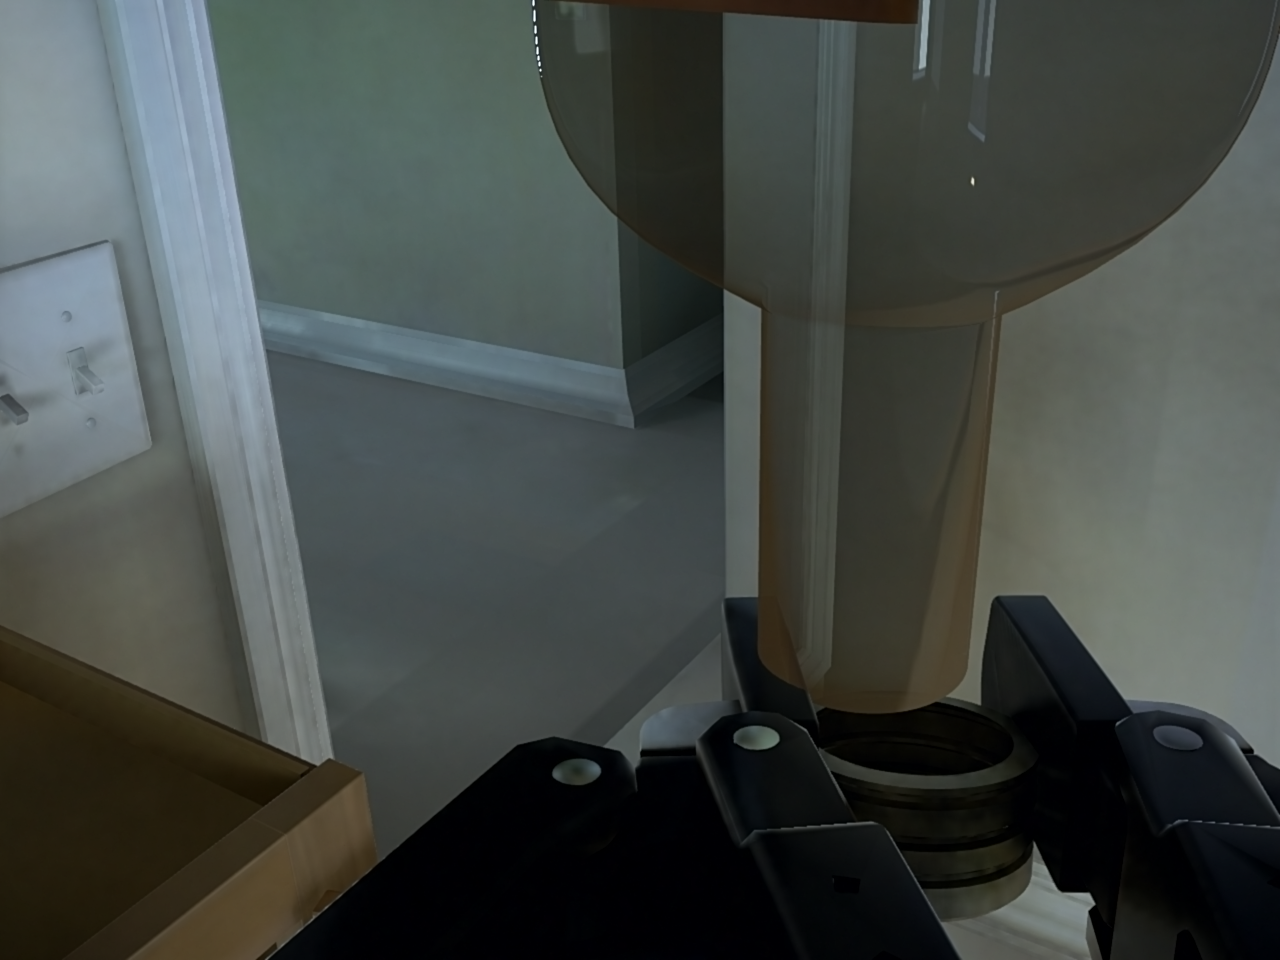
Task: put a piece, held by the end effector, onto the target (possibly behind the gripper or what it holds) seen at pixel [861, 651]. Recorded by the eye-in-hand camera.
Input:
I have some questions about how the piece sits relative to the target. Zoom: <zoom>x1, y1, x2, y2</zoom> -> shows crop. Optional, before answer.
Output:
<zoom>690, 420, 1200, 930</zoom>
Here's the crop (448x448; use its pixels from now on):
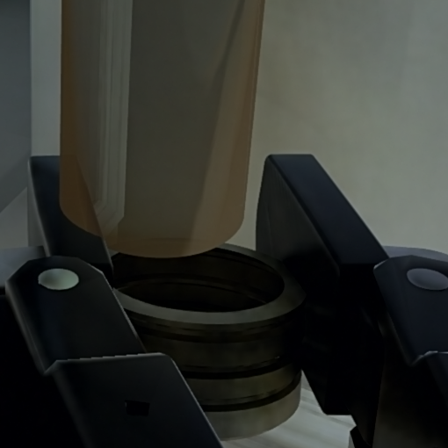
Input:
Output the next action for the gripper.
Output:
Tilt the piece's back end 15° away from the camera, pivoting on its leading end. Move the piece 6.2 mm left. Then guide it straight on.
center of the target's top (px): (150, 203)
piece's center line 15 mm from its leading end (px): (187, 374)
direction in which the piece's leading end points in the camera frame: [0.00, -0.98, -0.19]
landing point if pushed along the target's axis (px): (196, 209)
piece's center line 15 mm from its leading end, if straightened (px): (185, 359)
